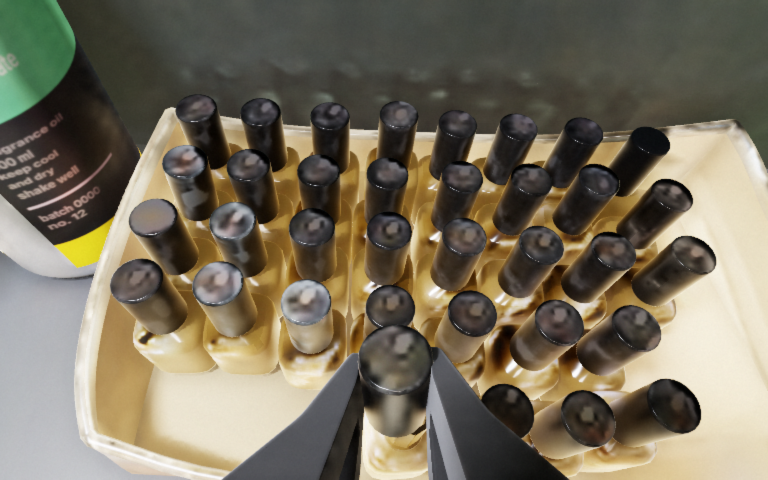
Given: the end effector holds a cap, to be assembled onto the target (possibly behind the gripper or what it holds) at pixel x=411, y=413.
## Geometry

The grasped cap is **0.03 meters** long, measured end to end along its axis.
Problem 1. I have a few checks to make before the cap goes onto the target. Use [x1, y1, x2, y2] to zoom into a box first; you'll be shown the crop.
[330, 290, 470, 430]
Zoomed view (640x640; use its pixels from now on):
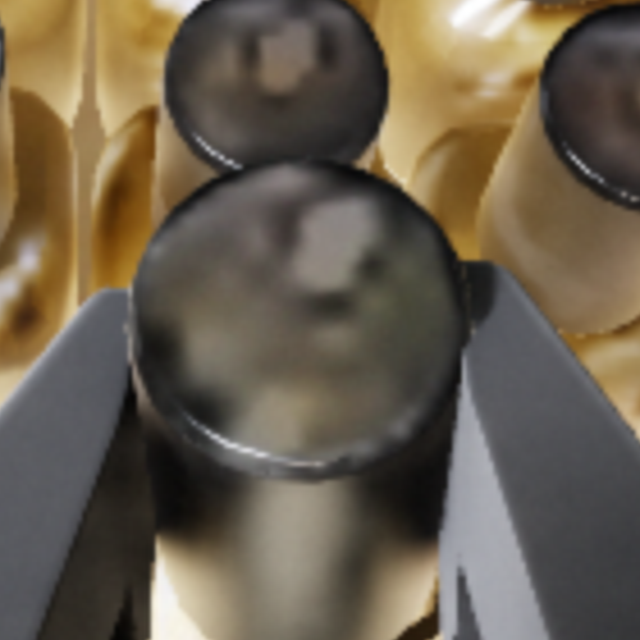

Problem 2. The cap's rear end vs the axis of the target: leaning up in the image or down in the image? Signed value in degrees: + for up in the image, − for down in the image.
8

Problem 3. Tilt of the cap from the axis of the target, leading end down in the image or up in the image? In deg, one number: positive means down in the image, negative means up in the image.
8

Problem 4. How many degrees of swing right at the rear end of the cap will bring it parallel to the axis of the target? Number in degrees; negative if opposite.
5

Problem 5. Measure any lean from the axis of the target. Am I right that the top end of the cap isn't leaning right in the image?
Yes

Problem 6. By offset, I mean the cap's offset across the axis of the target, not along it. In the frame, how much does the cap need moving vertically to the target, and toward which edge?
1.6 mm, toward the top edge

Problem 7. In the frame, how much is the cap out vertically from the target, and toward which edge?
1.6 mm, toward the bottom edge
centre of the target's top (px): (374, 564)
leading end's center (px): (300, 533)
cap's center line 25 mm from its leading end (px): (299, 345)
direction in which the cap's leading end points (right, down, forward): [0.02, 0.62, 0.78]

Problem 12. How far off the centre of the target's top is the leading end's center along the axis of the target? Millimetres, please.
Hard to tell when looking along the axis: about 14 to 30 mm. A look from the side would settle it.
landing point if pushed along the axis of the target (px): (277, 589)
